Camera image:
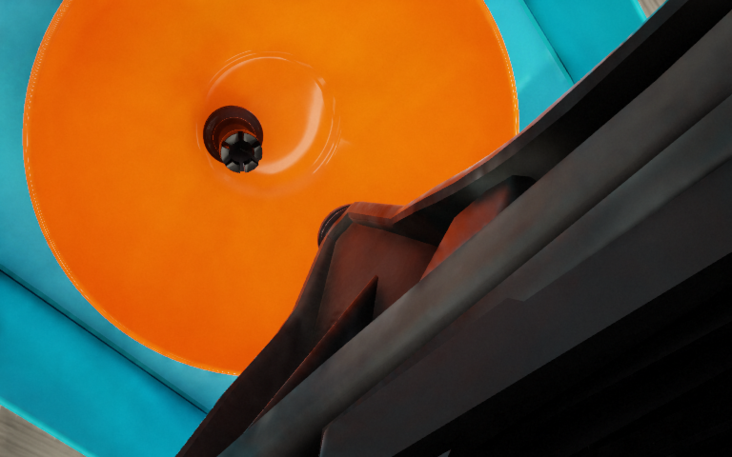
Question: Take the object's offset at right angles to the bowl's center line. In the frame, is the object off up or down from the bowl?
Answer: down

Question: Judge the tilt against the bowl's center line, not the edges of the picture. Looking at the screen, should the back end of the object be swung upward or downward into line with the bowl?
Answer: downward

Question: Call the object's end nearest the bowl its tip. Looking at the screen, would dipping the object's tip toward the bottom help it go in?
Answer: No

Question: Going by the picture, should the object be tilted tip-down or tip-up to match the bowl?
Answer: tip-up

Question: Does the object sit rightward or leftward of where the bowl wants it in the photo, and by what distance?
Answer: Rightward, 11.4 mm
